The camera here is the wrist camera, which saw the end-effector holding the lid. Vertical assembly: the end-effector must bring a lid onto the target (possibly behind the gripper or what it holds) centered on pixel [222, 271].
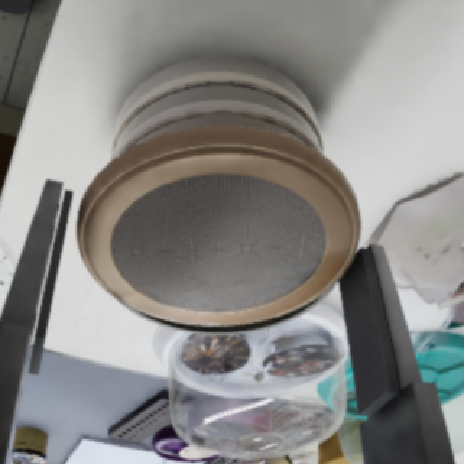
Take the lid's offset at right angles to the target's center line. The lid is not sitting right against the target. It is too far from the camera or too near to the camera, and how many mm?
Too near to the camera, by 16.1 mm.
